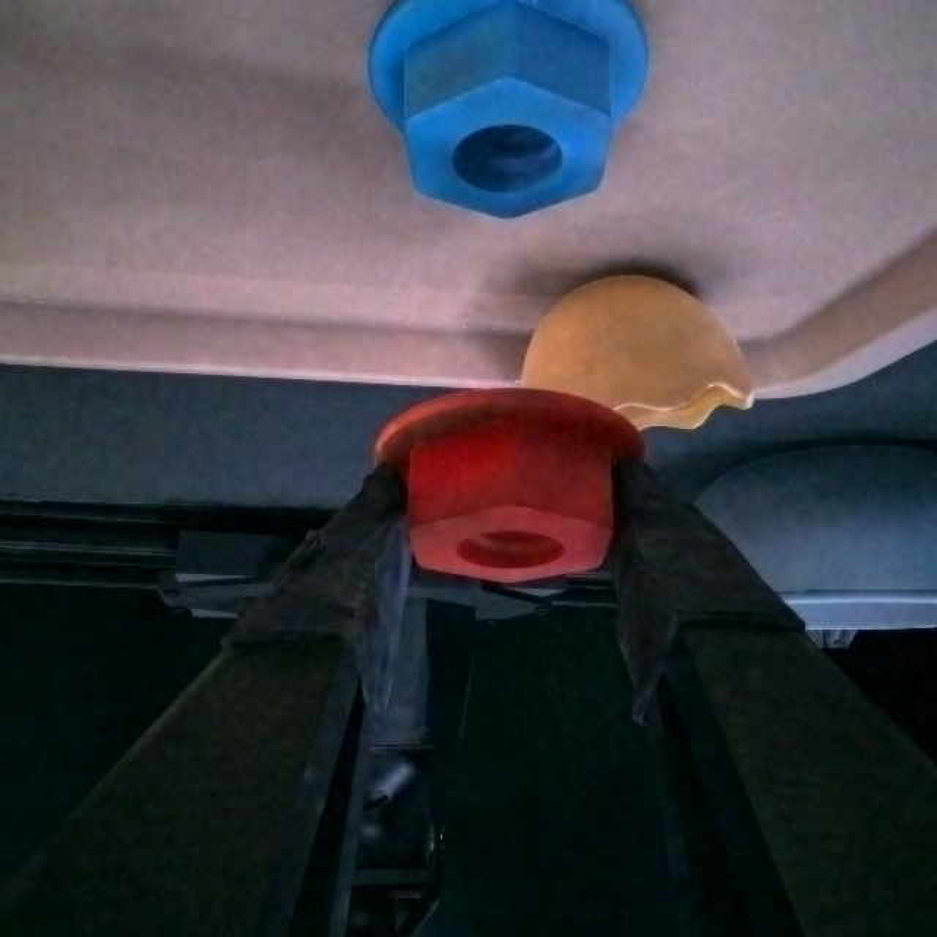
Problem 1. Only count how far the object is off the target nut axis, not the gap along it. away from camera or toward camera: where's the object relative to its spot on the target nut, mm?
away from camera, 15.2 mm

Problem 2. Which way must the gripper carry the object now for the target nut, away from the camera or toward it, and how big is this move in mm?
Toward the camera, 15.2 mm.

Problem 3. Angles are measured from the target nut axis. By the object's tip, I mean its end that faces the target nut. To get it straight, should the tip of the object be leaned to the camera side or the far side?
Lean it 11° to the camera side.
